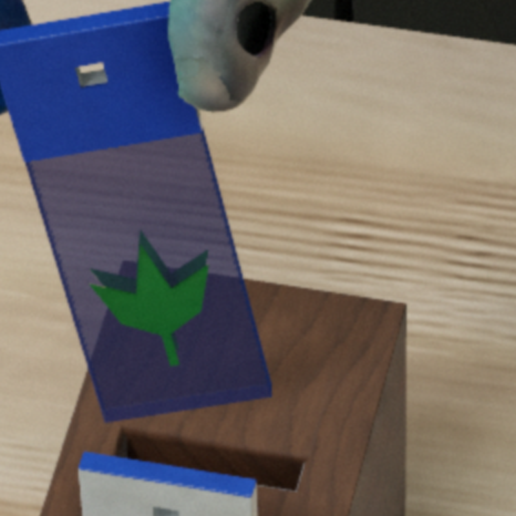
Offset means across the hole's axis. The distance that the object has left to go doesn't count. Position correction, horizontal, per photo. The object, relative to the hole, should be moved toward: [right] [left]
Right
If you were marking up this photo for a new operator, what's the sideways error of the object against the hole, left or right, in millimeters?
Left, 2.9 mm
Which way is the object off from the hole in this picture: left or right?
left
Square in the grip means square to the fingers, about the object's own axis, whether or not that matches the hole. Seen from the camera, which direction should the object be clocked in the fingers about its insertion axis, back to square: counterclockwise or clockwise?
clockwise
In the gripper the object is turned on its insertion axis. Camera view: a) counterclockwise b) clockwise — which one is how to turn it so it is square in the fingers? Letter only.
b
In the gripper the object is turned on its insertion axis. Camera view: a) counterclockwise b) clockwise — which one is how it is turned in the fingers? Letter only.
a
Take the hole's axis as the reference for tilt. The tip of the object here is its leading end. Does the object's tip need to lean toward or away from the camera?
It needs to lean away from the camera.
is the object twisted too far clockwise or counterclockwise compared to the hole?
counterclockwise
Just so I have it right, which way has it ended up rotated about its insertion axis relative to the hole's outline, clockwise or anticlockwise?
Anticlockwise
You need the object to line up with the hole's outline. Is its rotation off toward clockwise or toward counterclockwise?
It's off toward counterclockwise.
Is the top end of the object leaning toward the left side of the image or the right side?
Left side
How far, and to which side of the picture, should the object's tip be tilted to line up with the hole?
9° to the left
